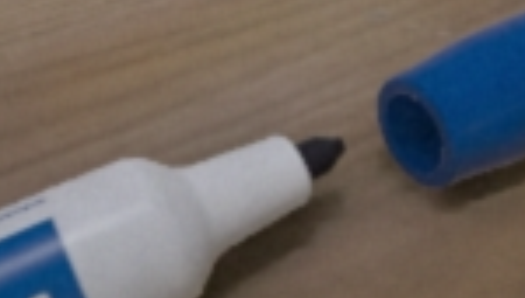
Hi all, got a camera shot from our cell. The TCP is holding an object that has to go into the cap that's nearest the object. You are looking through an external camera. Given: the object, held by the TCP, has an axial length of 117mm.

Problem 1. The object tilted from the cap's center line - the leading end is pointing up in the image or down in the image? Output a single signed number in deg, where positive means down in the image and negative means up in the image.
-1
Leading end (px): (349, 142)
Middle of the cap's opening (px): (412, 133)
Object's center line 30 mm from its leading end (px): (129, 245)
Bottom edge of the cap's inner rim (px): (430, 172)
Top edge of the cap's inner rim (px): (393, 95)
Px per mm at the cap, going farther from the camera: 4.2
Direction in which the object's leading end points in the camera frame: [0.87, -0.37, 0.32]
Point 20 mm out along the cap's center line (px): (275, 195)
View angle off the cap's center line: 59°
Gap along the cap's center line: 7.5 mm
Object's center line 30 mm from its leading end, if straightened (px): (127, 240)
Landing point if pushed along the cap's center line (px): (396, 121)
